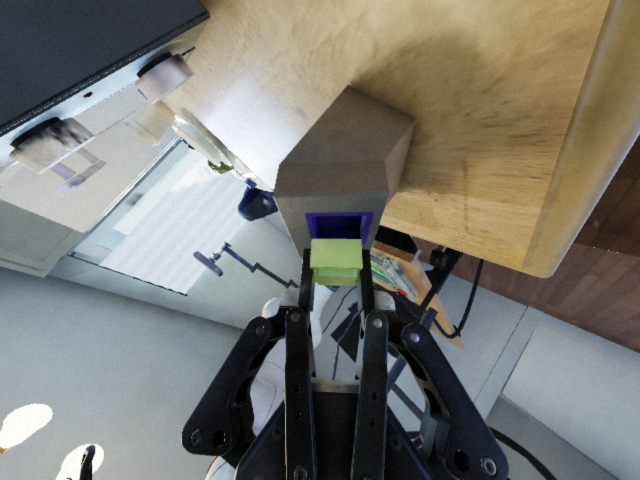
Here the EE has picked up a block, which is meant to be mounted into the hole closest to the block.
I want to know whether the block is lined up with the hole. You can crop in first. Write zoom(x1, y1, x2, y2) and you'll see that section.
zoom(290, 210, 400, 320)
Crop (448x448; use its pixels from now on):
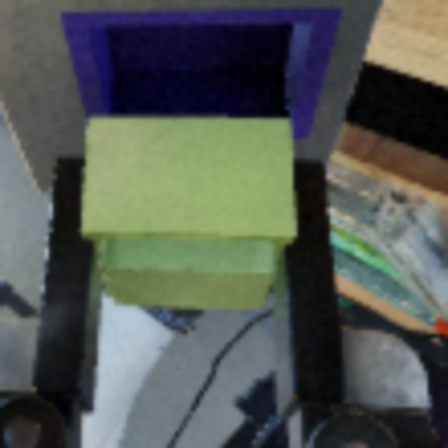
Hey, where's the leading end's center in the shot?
(188, 155)
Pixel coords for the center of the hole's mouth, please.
(198, 83)
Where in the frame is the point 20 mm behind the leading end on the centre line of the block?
(187, 267)
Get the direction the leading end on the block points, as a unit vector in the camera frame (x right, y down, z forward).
[0.04, -0.91, 0.42]
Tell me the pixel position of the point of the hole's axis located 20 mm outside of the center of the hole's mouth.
(199, 184)
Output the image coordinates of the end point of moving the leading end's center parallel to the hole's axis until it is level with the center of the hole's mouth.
(188, 88)
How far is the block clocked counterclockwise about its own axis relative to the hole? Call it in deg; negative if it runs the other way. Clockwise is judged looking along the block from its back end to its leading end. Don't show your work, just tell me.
-1
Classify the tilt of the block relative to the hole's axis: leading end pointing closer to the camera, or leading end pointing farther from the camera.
Closer
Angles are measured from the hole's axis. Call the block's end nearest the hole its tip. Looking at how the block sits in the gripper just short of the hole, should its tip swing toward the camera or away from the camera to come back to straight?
Its tip should swing 4° away from the camera.
